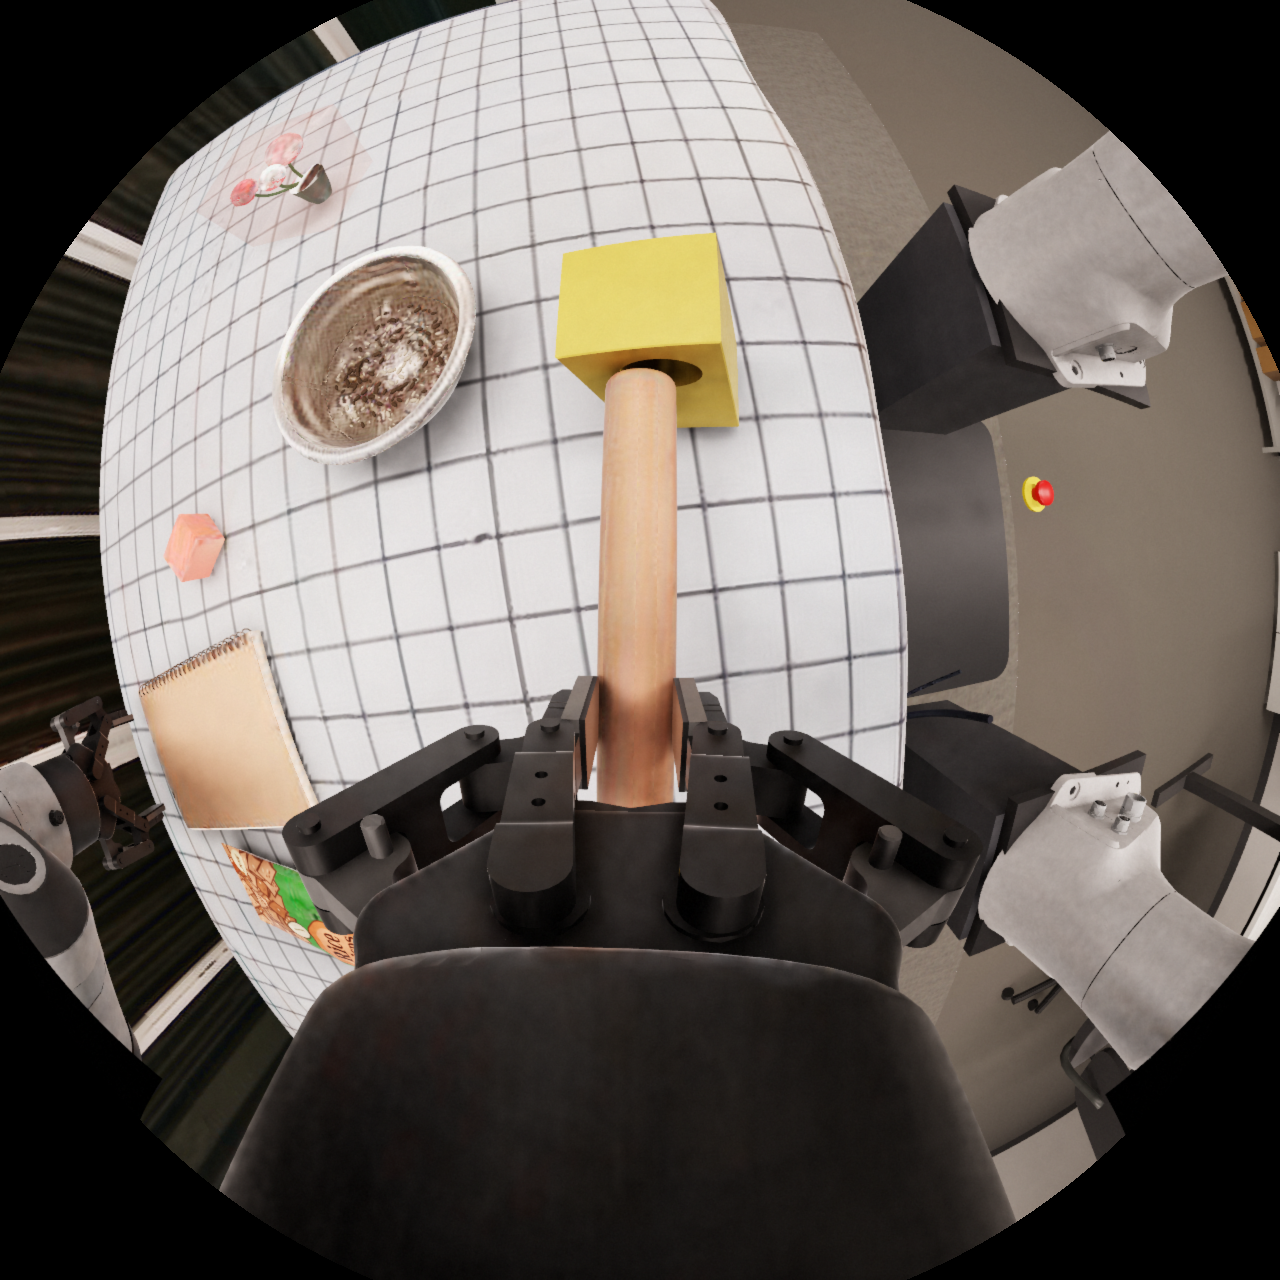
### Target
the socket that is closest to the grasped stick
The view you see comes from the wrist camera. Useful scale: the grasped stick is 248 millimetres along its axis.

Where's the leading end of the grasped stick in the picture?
[640, 381]
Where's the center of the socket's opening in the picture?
[660, 374]
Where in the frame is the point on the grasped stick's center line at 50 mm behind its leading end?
[638, 499]
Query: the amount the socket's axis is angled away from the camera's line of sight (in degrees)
67 degrees
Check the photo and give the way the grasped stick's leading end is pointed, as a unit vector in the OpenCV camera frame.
[0.01, -1.00, 0.03]
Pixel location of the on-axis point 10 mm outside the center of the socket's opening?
[660, 397]
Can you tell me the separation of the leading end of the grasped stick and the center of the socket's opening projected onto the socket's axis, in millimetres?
4 mm
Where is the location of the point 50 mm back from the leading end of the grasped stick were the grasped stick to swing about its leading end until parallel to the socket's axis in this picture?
[638, 504]
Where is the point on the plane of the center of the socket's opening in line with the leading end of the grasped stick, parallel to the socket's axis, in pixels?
[640, 373]
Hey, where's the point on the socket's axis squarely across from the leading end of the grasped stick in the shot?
[660, 382]
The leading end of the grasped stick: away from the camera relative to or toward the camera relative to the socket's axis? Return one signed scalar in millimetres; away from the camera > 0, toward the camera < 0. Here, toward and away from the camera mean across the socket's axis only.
-1
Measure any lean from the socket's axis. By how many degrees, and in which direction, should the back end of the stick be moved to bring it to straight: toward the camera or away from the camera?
11°, away from the camera
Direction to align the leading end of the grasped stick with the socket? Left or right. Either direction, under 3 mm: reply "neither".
Right
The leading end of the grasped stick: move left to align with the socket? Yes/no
No
